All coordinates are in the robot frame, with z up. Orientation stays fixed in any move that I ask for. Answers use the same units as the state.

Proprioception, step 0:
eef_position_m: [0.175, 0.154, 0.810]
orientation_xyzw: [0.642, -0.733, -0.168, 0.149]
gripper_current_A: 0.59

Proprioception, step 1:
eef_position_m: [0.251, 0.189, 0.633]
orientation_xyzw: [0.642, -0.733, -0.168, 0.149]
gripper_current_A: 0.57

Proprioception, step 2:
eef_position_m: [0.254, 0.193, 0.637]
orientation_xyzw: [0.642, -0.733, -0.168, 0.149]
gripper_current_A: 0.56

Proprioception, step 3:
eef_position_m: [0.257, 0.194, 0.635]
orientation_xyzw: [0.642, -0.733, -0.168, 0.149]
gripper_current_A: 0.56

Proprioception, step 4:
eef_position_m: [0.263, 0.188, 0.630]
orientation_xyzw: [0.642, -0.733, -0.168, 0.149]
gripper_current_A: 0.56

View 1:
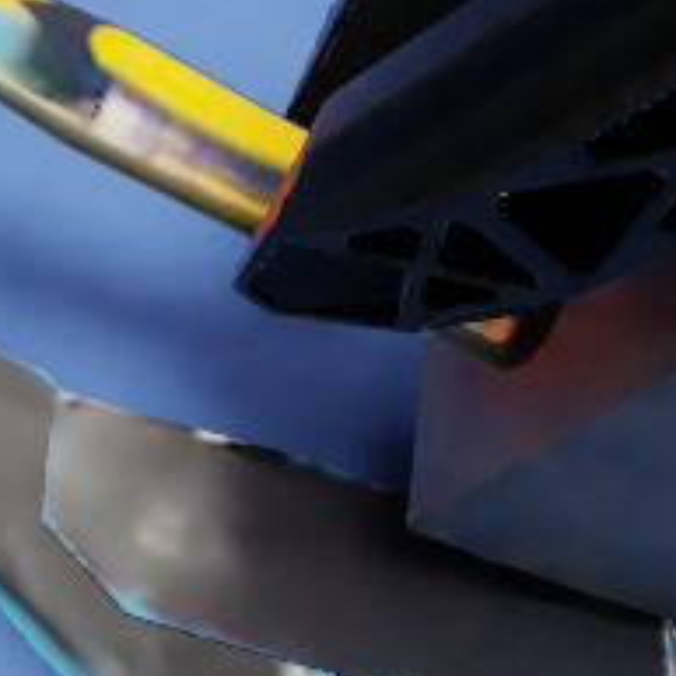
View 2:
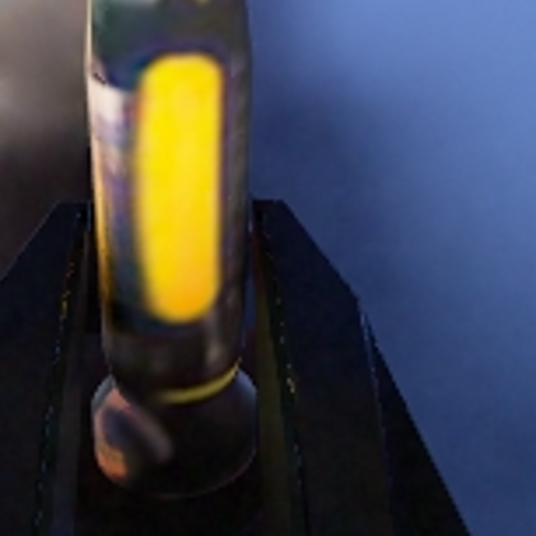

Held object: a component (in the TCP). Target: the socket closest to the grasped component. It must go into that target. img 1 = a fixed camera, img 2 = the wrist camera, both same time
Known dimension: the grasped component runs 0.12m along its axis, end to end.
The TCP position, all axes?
[0.263, 0.188, 0.630]
